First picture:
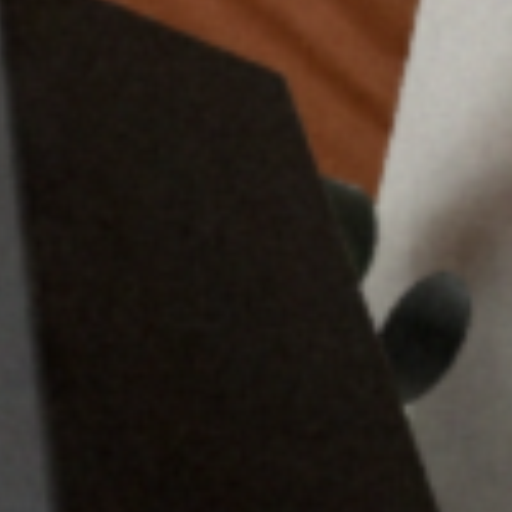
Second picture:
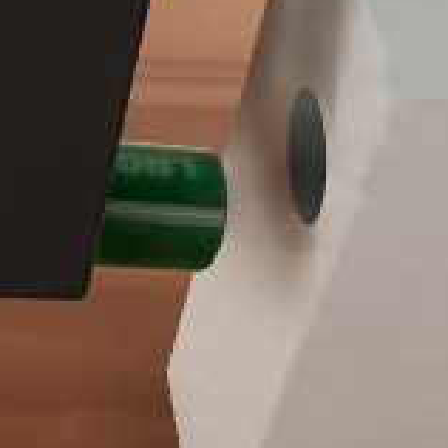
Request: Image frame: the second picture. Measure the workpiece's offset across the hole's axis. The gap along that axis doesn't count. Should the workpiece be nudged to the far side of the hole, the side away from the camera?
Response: No
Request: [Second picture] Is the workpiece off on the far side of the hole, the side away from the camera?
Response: Yes
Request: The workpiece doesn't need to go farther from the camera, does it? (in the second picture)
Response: No, it doesn't.
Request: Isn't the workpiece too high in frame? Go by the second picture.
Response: No
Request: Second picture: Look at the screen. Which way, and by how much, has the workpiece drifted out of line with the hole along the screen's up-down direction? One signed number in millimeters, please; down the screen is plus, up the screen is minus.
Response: +4.3 mm
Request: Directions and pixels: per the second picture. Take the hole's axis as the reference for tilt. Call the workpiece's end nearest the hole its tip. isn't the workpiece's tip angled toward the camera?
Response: no
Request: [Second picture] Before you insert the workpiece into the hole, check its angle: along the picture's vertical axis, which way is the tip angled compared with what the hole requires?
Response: Down
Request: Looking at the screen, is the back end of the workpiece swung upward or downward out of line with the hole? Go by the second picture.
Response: upward
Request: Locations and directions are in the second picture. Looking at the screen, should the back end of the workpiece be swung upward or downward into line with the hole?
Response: downward
